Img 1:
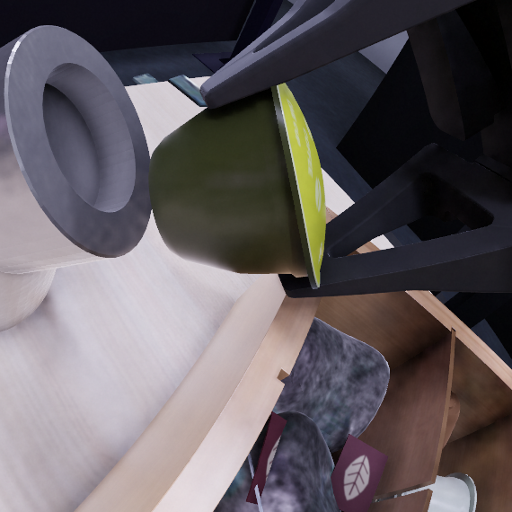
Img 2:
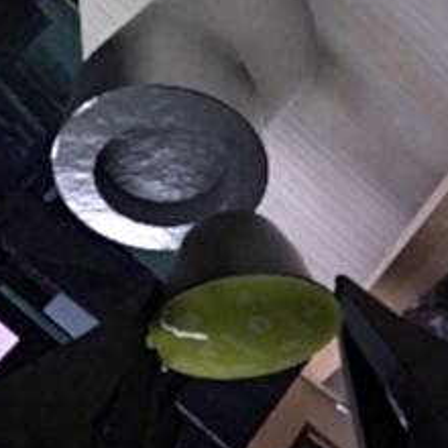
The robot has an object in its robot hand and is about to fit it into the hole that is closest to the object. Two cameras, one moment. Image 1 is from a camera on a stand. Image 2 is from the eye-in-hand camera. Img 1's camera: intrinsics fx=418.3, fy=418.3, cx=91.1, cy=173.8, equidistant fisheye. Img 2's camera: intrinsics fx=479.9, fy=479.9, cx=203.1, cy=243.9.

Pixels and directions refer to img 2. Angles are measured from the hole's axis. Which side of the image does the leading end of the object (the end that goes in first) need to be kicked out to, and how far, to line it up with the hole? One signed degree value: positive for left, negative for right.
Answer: -3.8°
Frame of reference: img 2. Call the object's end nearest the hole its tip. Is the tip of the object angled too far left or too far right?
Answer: Too far left
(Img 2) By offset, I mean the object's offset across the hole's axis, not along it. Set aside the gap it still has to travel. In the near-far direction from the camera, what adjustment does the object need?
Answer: Move it nearer the camera.
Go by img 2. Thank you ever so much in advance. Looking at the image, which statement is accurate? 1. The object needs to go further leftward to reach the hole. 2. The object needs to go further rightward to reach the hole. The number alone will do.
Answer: 1
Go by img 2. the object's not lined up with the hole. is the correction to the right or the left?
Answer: to the left
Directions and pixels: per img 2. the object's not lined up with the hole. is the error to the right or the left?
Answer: to the right
